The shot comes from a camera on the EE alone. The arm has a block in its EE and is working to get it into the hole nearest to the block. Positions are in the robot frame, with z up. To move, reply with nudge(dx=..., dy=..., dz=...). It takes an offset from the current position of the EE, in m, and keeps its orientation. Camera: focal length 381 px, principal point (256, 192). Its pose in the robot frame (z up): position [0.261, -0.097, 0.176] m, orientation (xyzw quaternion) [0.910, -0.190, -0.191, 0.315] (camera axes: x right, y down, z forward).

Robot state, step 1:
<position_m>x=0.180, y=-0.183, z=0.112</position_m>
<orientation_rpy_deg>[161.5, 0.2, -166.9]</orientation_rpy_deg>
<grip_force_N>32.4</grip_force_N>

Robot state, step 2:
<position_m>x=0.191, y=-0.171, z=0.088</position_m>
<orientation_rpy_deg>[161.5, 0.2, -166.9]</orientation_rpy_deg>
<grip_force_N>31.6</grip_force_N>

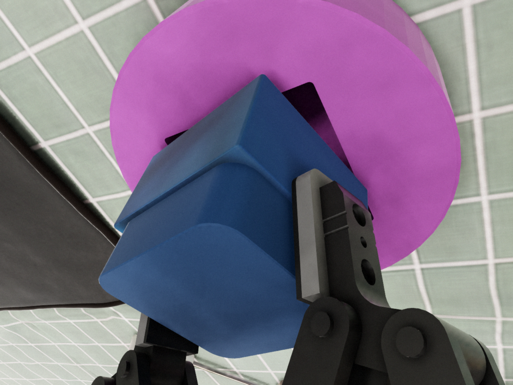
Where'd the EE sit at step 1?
x=0.180, y=-0.183, z=0.112
